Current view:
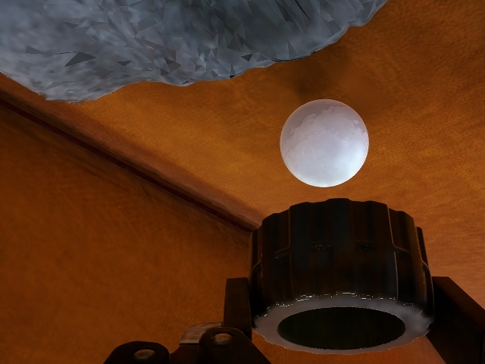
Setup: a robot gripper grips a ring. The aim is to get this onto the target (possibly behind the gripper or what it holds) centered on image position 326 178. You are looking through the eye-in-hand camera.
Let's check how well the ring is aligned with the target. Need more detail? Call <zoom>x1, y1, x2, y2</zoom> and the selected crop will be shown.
<zoom>230, 114, 480, 364</zoom>
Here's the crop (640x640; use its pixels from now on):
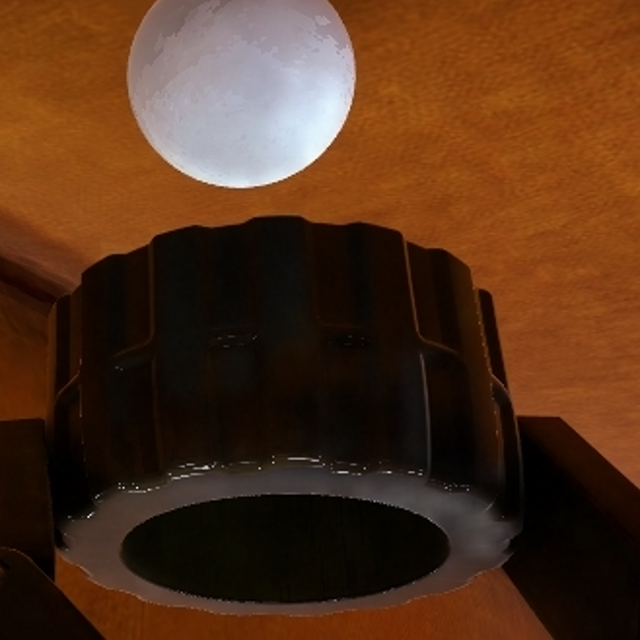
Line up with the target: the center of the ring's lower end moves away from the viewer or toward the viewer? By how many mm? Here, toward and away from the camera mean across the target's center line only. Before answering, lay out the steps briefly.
Leading end at (264, 332), target at (247, 164)
Gap along the axis ≈ 31.4 mm
Pushed straight on, it lands at (248, 154)
Its miss has a component of 9.7 px toward the viewer
Scale that way ≈ 3.73 px/mm
Offset = 9.7 / 3.73 = 2.6 mm
So: 2.6 mm away
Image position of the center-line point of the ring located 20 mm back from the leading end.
(274, 466)
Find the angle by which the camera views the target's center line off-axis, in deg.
54
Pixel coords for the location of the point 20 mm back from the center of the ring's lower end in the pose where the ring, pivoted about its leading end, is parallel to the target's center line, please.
(276, 467)
